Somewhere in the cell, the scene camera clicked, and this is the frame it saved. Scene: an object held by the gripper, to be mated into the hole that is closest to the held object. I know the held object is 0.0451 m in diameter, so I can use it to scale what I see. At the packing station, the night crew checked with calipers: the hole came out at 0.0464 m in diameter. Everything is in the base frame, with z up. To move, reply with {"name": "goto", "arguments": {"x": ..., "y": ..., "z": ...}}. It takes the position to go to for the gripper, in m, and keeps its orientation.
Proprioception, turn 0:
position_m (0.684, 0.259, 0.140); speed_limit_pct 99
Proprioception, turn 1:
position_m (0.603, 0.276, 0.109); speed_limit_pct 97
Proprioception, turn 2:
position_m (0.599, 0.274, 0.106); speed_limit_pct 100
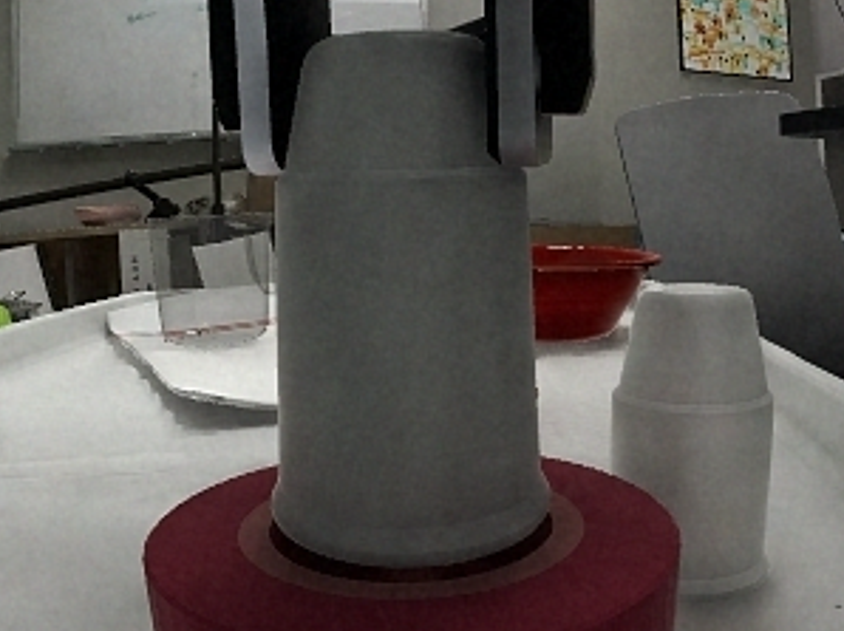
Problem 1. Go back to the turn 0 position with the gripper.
{"name": "goto", "arguments": {"x": 0.684, "y": 0.259, "z": 0.140}}
